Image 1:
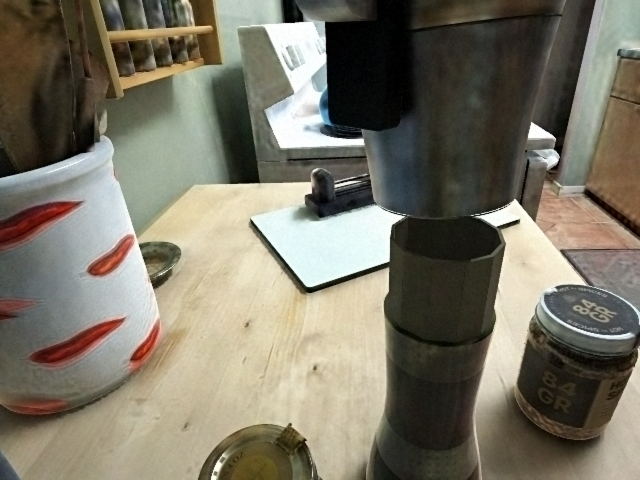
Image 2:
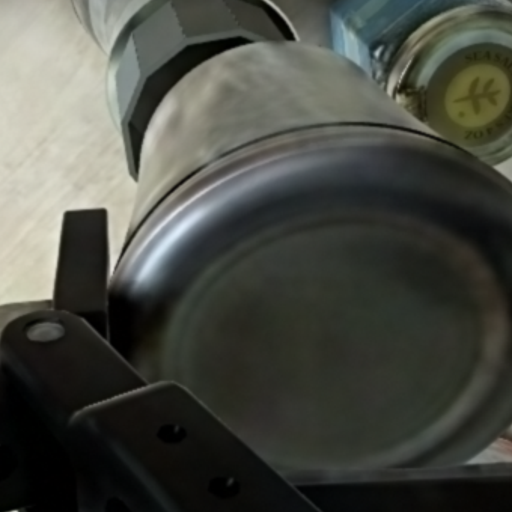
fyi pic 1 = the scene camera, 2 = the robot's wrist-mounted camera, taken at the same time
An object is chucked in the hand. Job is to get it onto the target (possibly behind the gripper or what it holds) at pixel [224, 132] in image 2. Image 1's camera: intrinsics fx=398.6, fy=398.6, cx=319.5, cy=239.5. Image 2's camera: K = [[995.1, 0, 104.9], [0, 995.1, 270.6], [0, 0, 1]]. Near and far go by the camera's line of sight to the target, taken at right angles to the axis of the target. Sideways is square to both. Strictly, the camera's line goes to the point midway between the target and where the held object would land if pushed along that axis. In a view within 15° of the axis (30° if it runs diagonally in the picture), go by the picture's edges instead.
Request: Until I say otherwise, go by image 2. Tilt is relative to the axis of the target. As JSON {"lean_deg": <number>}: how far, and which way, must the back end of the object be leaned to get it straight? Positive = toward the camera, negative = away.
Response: {"lean_deg": 4.5}
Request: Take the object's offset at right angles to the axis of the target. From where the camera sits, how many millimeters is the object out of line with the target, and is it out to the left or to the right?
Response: 5.4 mm, to the right
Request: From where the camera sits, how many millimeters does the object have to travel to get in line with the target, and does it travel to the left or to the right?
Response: 5.4 mm, to the left
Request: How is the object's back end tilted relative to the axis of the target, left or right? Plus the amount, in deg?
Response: left, 3.0°
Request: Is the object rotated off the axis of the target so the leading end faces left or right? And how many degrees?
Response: right, 3.0°
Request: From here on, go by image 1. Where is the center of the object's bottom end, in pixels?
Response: (441, 194)
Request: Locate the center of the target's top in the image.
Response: (445, 233)
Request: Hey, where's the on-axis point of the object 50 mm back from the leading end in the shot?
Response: (443, 39)
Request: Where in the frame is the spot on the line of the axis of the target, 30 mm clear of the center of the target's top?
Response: (453, 158)
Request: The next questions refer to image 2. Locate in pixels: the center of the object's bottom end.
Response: (267, 161)
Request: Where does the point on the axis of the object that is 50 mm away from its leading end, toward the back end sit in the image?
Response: (318, 310)
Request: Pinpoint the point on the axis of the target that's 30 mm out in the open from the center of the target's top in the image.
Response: (247, 187)
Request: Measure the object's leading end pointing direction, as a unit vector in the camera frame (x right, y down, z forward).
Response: [-0.01, -0.53, 0.84]
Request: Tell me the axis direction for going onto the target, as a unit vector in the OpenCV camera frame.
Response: [-0.03, -0.45, 0.89]
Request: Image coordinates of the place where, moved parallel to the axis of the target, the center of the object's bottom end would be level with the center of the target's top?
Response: (252, 130)
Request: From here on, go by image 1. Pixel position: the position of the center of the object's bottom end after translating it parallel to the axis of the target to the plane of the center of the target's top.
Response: (437, 239)
